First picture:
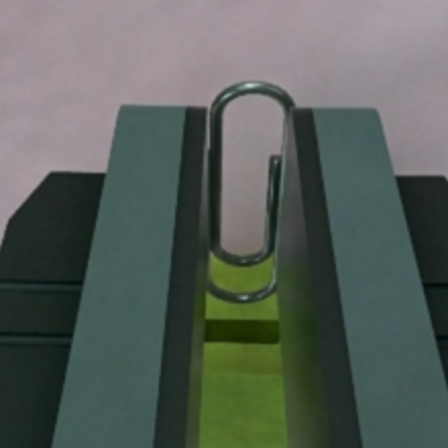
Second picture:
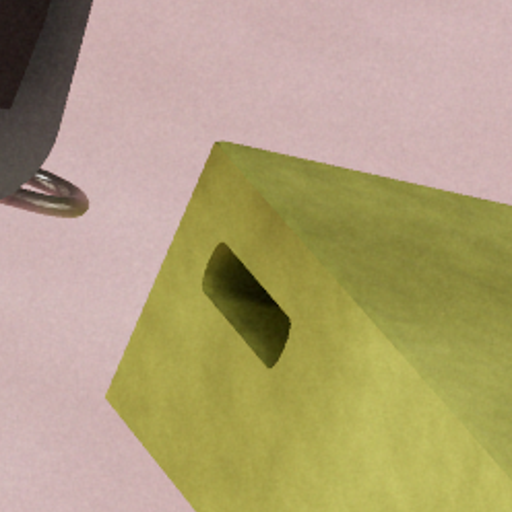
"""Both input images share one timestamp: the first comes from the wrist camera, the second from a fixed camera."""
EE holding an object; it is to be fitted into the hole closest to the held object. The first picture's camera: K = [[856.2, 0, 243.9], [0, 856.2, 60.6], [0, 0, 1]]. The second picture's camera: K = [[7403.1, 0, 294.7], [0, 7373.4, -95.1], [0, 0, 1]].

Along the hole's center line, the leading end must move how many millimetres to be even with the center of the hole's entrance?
9 mm
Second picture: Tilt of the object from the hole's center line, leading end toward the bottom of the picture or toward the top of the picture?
down
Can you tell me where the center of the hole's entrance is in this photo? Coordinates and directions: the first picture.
(238, 331)
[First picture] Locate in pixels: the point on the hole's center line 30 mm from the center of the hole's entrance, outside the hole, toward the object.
(168, 133)
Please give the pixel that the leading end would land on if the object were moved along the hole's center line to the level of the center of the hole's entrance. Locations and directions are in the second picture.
(246, 237)
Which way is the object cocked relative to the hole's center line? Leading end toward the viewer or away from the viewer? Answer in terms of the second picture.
toward
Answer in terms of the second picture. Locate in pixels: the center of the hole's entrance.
(245, 304)
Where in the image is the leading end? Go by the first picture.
(240, 301)
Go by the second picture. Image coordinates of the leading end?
(87, 203)
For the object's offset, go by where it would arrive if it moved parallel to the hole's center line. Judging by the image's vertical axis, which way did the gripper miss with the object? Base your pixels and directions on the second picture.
Up
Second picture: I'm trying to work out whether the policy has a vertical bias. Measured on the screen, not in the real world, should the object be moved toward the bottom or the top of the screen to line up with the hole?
Bottom
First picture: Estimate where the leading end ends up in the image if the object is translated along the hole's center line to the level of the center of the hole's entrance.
(257, 353)
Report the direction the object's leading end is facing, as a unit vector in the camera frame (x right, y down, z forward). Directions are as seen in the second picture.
[0.91, 0.27, 0.30]
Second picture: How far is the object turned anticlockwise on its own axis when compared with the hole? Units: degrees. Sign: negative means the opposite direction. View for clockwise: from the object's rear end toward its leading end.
+9
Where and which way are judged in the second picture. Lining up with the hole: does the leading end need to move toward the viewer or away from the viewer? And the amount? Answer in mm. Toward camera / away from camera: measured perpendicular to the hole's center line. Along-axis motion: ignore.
1 mm toward
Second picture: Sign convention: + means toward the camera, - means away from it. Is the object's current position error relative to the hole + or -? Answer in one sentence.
The error is -.
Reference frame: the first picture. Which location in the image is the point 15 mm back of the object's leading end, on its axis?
(244, 199)
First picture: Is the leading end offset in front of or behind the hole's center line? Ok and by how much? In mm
3 mm in front
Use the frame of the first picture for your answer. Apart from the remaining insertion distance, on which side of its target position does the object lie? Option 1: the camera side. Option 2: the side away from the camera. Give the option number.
1
